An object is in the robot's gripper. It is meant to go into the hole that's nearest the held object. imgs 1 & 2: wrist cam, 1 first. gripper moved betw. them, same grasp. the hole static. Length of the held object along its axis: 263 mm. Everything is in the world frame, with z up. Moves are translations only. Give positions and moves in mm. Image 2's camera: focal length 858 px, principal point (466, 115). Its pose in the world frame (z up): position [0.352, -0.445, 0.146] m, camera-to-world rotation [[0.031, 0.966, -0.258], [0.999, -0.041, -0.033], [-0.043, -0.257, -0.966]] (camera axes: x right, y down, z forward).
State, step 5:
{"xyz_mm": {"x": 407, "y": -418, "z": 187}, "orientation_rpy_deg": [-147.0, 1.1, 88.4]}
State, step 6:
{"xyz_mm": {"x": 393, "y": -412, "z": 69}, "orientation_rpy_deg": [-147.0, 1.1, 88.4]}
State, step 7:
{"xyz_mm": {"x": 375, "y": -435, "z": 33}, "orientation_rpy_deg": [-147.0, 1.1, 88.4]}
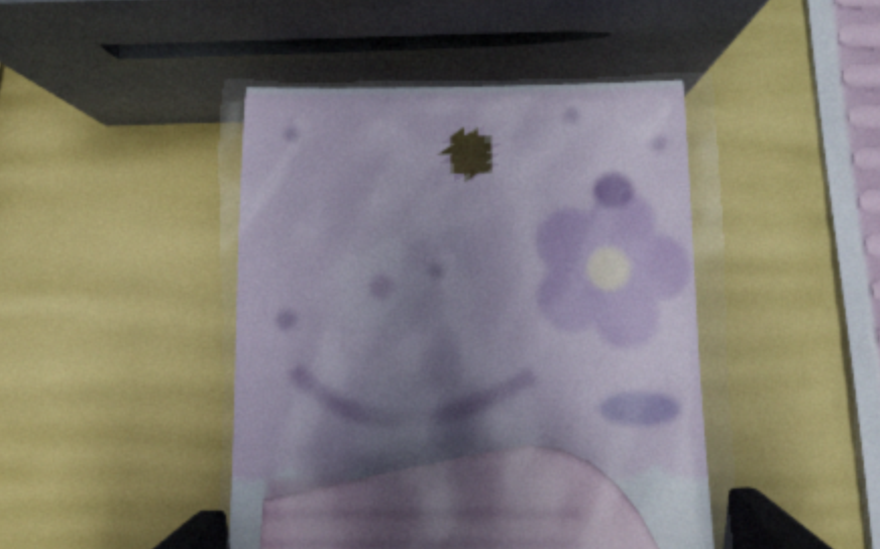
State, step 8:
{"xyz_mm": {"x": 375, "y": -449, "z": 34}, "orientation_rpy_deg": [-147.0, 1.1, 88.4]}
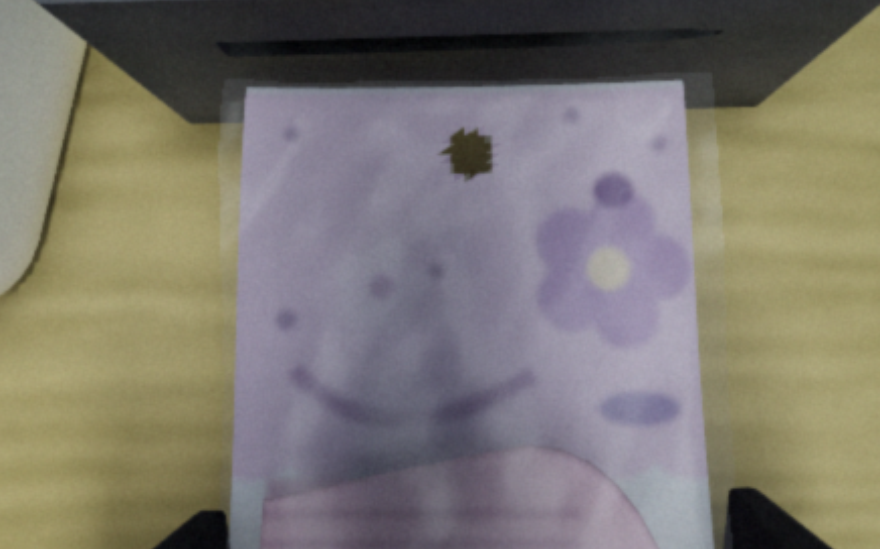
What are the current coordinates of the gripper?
{"x": 375, "y": -449, "z": 34}

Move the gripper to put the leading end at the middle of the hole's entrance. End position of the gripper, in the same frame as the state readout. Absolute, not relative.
{"x": 371, "y": -448, "z": 37}

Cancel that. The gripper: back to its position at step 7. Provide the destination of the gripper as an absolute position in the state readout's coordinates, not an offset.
{"x": 375, "y": -435, "z": 33}

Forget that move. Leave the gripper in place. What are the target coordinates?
{"x": 375, "y": -449, "z": 34}
